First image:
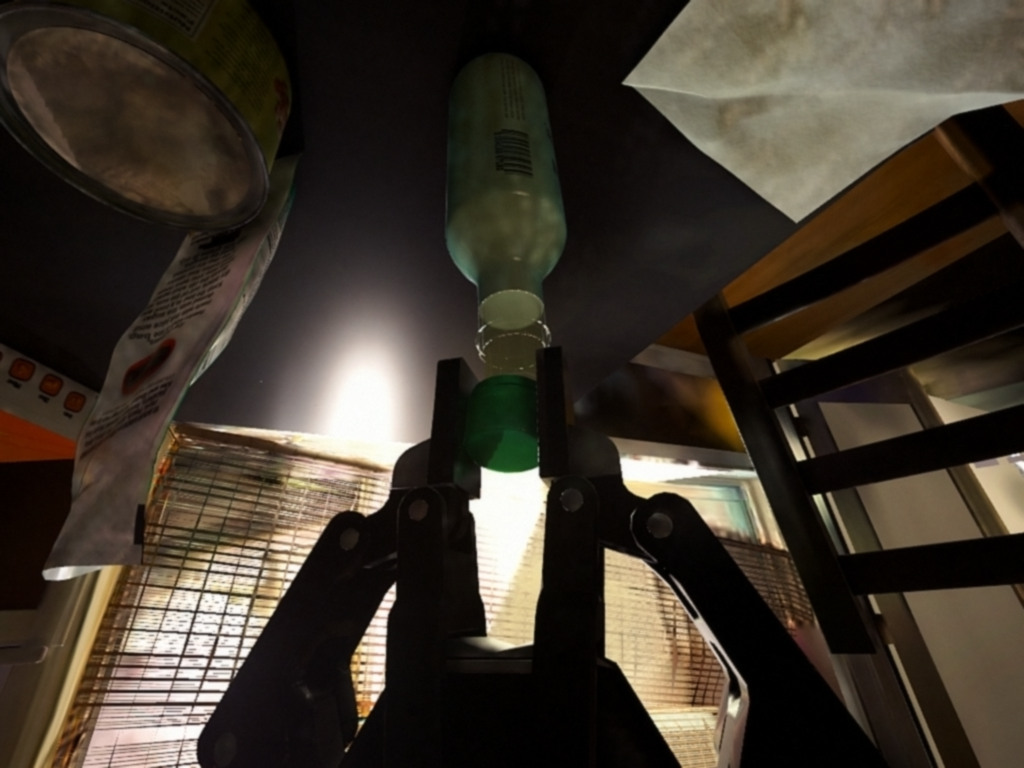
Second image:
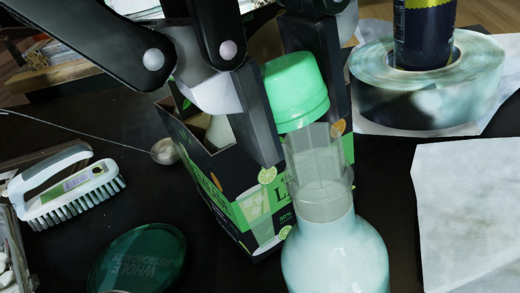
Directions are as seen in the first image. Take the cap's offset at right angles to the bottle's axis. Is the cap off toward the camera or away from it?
toward

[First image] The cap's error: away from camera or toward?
Toward the camera.

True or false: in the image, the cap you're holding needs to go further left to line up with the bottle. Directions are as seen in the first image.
False

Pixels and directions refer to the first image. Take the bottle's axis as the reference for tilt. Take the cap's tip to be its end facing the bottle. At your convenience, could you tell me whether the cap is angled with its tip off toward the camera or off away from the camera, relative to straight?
Away

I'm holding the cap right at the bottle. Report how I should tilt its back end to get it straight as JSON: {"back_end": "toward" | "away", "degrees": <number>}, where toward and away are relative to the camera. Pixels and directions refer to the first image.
{"back_end": "away", "degrees": 13.2}

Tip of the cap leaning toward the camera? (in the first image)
No

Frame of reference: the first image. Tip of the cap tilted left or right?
Right
